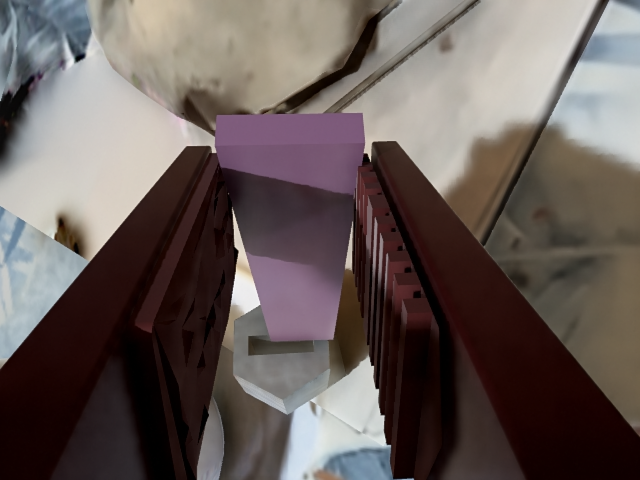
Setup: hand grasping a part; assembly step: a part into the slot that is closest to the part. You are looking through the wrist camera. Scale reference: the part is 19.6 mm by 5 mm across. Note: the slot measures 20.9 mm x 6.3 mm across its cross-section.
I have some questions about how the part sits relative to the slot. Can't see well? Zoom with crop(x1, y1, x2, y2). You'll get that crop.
crop(220, 250, 380, 410)
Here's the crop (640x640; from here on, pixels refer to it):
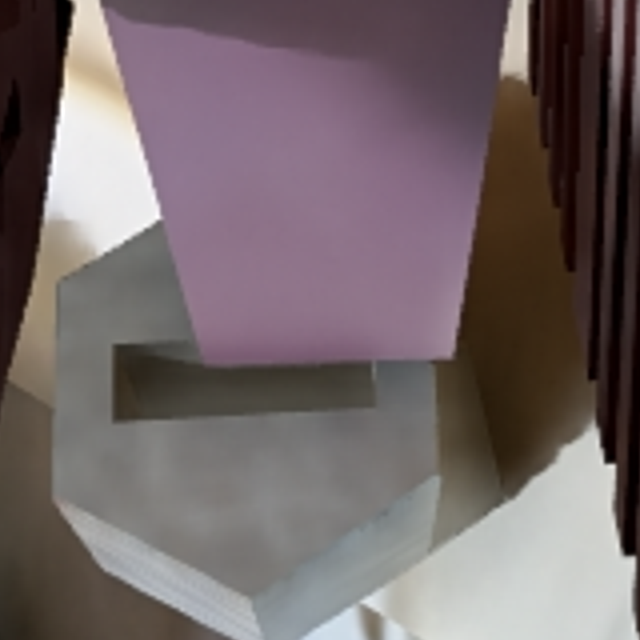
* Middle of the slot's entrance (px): (244, 375)
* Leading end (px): (328, 330)
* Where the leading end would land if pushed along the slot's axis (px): (328, 340)
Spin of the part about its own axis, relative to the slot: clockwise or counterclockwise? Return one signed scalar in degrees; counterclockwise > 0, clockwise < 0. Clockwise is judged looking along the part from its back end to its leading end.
-1.5
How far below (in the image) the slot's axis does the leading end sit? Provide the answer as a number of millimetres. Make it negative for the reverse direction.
-2.9
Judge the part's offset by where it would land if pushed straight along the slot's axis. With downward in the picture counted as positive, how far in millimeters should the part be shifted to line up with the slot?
+2.9 mm
